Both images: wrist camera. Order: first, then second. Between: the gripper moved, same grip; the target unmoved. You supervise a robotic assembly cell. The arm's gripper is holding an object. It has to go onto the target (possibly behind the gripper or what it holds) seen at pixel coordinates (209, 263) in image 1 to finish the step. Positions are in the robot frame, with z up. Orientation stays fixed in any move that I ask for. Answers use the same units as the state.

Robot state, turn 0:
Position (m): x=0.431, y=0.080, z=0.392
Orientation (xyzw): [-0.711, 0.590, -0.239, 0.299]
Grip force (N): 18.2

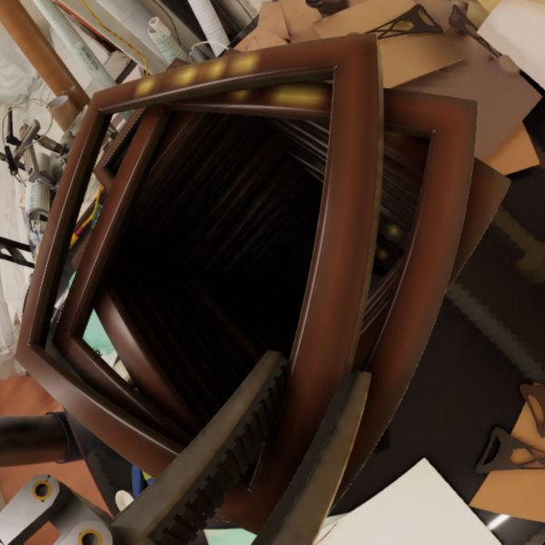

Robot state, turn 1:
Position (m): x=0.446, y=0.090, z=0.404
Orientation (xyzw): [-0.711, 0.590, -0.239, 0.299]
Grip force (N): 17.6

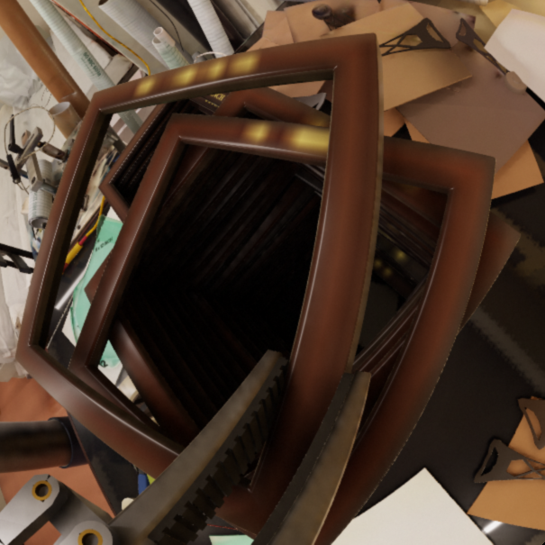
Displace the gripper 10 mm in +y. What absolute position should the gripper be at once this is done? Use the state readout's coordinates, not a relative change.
x=0.446, y=0.100, z=0.404

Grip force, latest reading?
17.6 N
